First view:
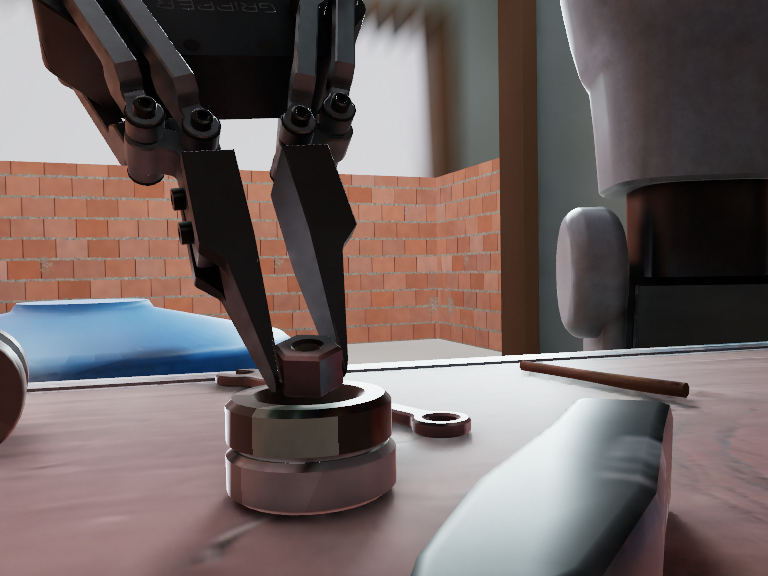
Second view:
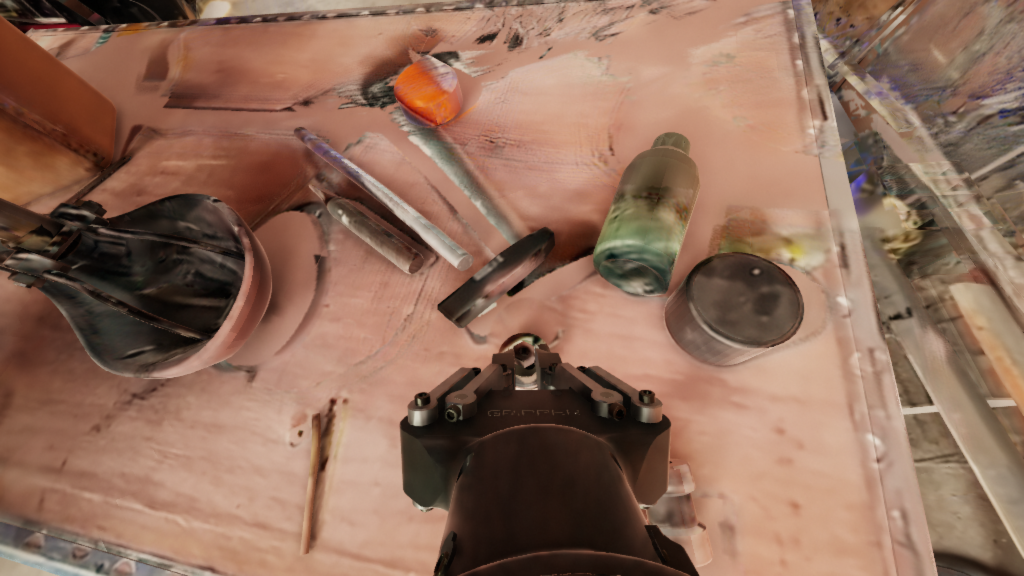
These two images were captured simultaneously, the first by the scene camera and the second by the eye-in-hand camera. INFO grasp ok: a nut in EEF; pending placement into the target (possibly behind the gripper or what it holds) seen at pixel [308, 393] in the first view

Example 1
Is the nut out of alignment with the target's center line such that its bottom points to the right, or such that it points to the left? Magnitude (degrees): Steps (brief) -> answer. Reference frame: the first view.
Bottom at [309, 385]
10 mm back along its center line: [307, 345]
If it were straight, that would be at [308, 342]
The difference has a component of 0.9 px to the left
At about 4.41 px/mm, that's 0.9 / 4.41 = 0.2 mm
Its back end leans asin(0.2 / 10) = 1° that way, so its bottom points to the right
So: 1 deg right
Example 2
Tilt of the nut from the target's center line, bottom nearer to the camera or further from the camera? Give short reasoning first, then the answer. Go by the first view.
If it were straight, the nut would be seen about 80° from end-on
It's seen about 64° from end-on
Its back end leans 80 - 64 = 16° nearer to the camera, so its bottom points further from the camera
So: Further
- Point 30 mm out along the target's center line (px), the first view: [306, 263]
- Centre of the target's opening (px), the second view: [524, 358]
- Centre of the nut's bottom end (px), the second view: [523, 358]
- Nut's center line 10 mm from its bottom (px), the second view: [523, 350]
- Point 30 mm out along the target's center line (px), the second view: [520, 347]
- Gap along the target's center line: 1.9 mm
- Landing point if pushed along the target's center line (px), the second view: [523, 358]
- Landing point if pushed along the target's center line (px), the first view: [309, 393]
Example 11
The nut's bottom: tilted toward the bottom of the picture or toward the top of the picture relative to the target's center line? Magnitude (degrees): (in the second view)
15 deg down
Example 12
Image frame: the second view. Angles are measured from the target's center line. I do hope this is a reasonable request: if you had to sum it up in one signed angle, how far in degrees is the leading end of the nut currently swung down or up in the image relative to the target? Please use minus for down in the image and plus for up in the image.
-15°
